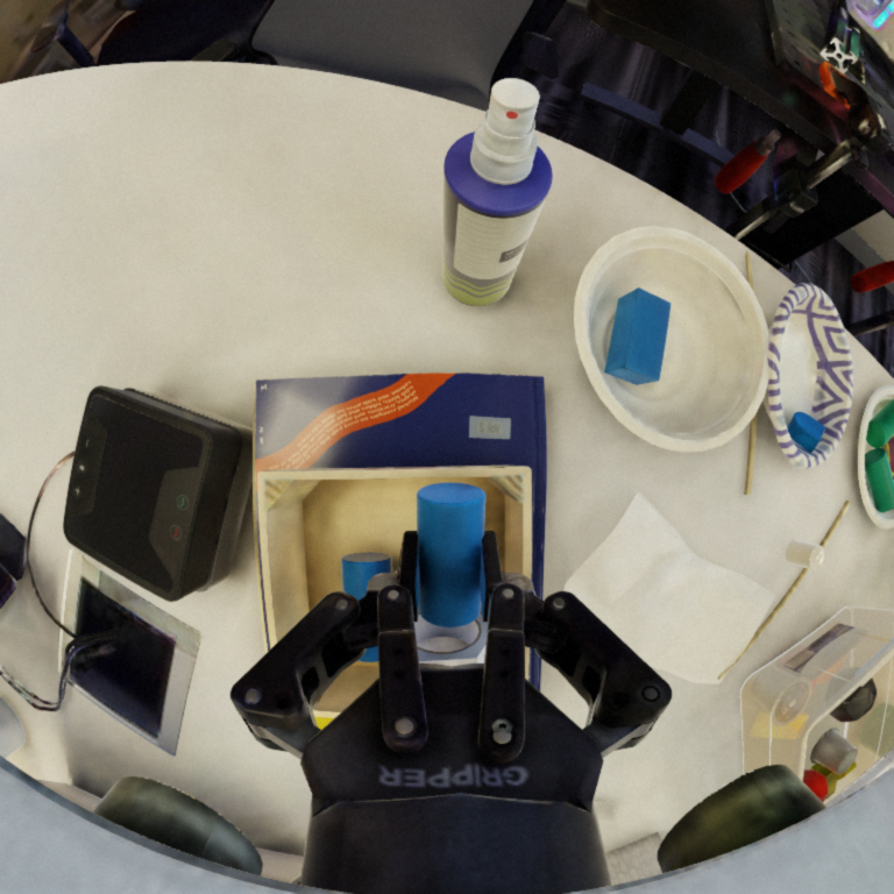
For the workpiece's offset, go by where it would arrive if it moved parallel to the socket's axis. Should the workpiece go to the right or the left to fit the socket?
It should go to the left.

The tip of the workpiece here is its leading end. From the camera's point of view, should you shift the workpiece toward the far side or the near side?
The near side

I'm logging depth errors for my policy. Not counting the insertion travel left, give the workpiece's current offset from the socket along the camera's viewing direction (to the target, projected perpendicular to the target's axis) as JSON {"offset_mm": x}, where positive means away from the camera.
{"offset_mm": 3.8}
